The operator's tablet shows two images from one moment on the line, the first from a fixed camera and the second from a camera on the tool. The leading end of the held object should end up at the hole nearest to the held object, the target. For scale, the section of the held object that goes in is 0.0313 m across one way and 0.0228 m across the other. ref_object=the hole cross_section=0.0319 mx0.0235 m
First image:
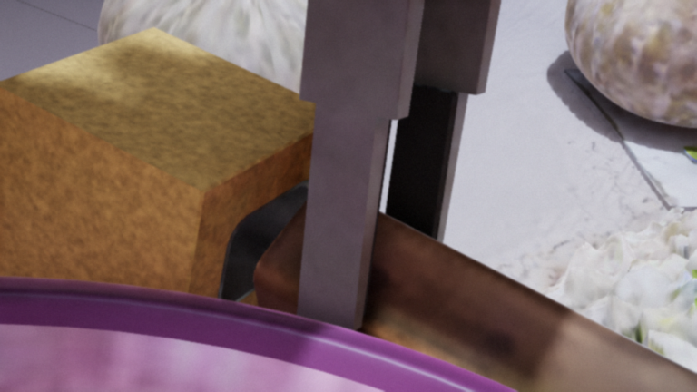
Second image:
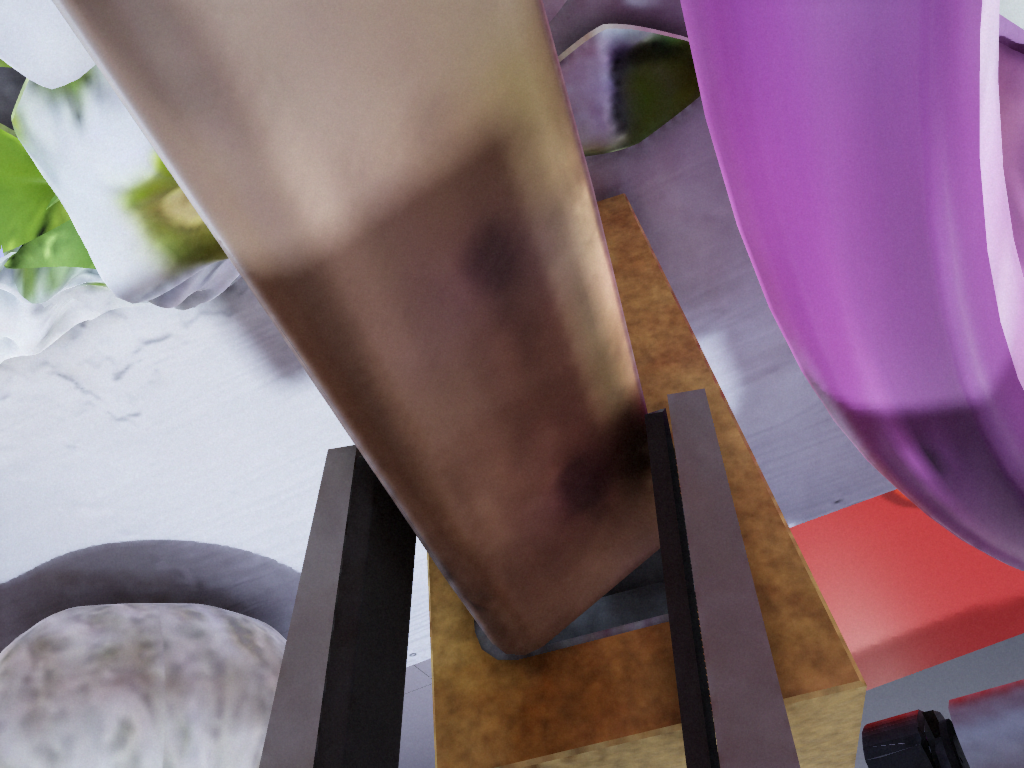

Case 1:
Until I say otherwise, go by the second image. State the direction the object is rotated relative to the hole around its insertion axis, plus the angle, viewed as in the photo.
counterclockwise, 27.3°

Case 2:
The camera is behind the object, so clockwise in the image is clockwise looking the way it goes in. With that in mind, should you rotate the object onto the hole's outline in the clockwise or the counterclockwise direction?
Rotate it in the clockwise direction.

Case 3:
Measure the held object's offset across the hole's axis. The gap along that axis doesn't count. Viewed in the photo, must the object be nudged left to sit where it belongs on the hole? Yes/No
No
